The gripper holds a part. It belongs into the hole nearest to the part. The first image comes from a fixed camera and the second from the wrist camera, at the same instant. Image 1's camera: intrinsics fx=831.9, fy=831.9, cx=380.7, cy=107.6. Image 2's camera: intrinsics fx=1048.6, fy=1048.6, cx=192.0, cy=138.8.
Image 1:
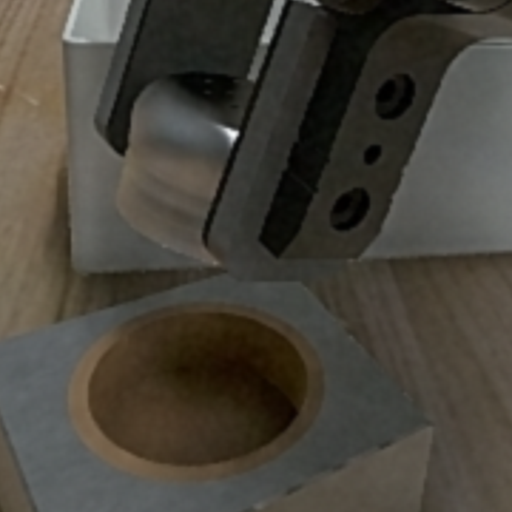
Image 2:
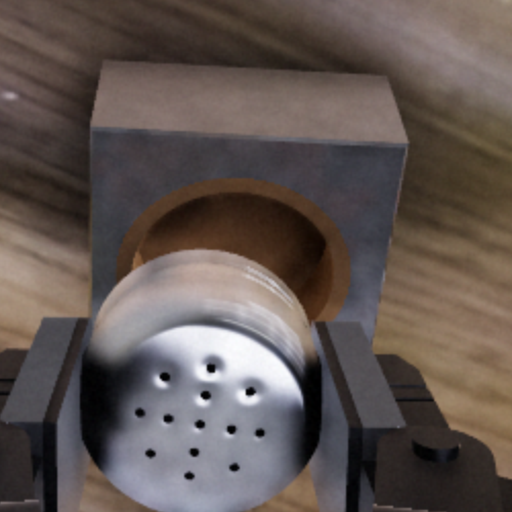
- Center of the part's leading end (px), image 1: [221, 216]
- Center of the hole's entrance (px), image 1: [200, 379]
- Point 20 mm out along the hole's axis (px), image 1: [202, 280]
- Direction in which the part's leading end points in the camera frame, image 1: [-0.29, 0.93, 0.23]
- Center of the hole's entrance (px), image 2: [232, 277]
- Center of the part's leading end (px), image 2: [201, 353]
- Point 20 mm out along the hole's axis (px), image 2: [235, 354]
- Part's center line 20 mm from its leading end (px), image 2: [200, 422]
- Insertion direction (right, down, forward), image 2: [0.01, -0.50, 0.87]
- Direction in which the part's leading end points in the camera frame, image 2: [0.02, -0.26, 0.97]
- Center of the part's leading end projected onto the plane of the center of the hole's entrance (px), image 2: [202, 248]
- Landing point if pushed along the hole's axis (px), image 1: [218, 348]
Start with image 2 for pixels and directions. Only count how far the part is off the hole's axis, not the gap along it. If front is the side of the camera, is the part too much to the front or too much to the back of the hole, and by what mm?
Too much to the front, 6 mm.
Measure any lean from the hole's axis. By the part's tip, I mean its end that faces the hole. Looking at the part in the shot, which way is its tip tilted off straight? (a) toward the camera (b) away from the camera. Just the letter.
b
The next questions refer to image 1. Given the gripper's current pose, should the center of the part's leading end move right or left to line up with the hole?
Left
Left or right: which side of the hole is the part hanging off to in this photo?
right
